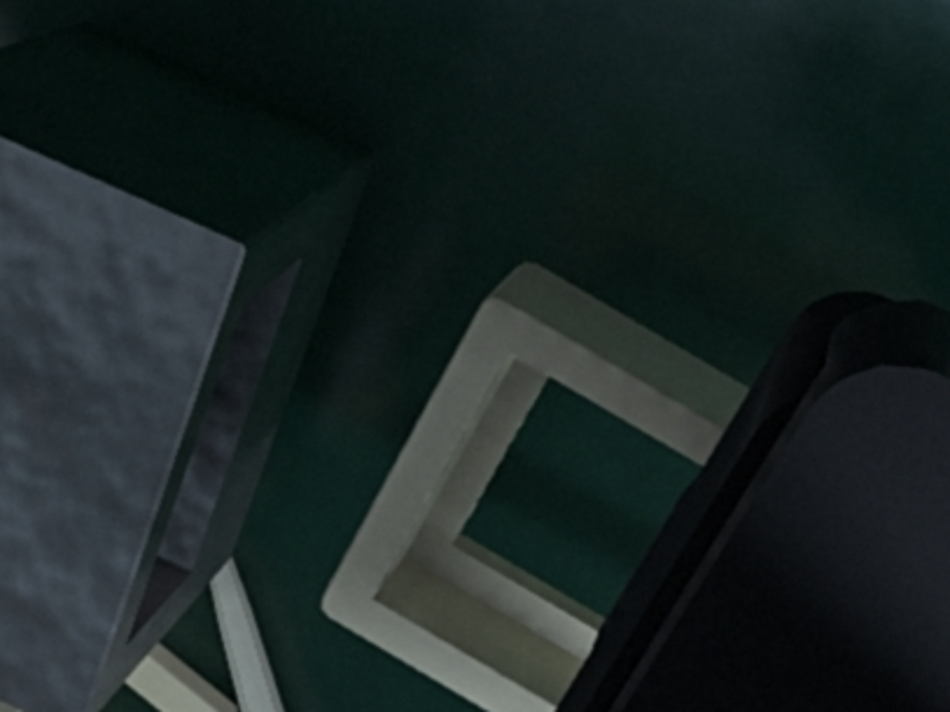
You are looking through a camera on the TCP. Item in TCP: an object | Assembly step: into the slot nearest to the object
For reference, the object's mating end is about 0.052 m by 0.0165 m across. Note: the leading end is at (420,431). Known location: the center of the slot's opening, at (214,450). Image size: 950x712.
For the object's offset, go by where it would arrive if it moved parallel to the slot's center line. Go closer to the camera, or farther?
Farther.
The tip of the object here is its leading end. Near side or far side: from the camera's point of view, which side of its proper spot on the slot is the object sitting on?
Near side
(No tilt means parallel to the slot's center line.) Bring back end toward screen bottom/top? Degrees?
Toward screen top, 6.2°
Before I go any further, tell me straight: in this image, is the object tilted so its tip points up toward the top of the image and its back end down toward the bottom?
Yes
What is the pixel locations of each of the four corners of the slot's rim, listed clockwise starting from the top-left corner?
(243,304), (303,256), (190,573), (125,646)
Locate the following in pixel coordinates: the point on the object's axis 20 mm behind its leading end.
(548,506)
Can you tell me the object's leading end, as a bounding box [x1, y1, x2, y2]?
[315, 256, 523, 609]
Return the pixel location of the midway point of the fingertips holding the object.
(918,530)
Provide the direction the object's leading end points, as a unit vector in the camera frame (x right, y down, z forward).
[-0.86, -0.50, 0.02]
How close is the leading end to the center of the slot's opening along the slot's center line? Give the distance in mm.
24.5 mm
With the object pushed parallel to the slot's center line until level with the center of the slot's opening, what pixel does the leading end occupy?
(254,357)
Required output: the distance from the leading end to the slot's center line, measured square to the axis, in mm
13.9 mm
